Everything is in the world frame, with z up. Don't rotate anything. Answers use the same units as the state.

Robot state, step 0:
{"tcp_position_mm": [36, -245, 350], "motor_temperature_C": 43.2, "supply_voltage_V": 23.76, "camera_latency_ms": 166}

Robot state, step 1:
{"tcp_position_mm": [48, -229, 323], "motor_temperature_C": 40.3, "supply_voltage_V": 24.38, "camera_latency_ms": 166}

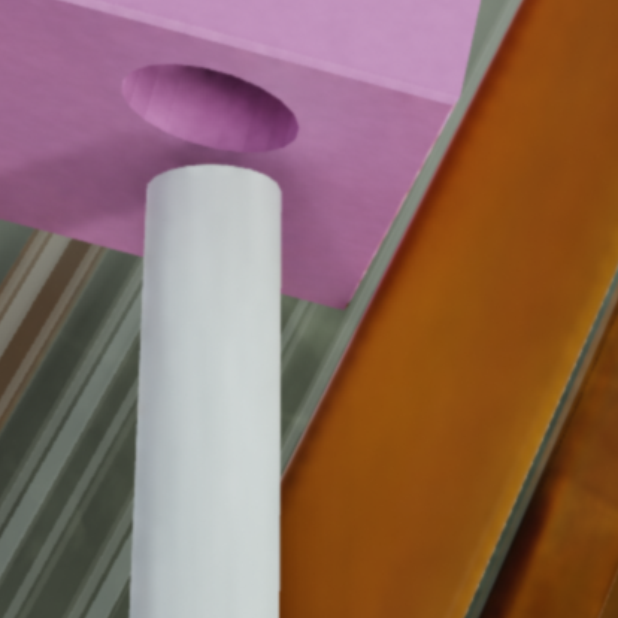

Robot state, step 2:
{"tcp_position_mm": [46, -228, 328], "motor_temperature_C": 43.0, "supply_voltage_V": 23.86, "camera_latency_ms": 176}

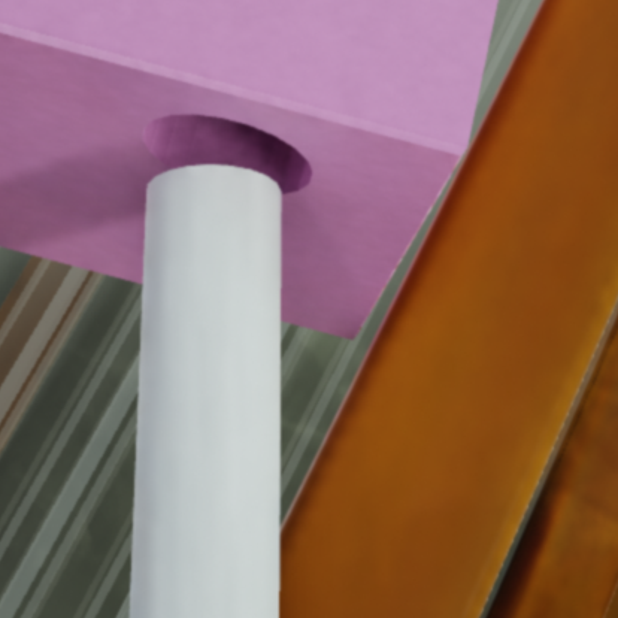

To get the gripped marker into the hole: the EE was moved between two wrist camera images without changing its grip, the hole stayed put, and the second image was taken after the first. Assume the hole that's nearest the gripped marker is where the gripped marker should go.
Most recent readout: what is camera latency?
176 ms

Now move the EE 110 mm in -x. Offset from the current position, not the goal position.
[-110, 0, 0]
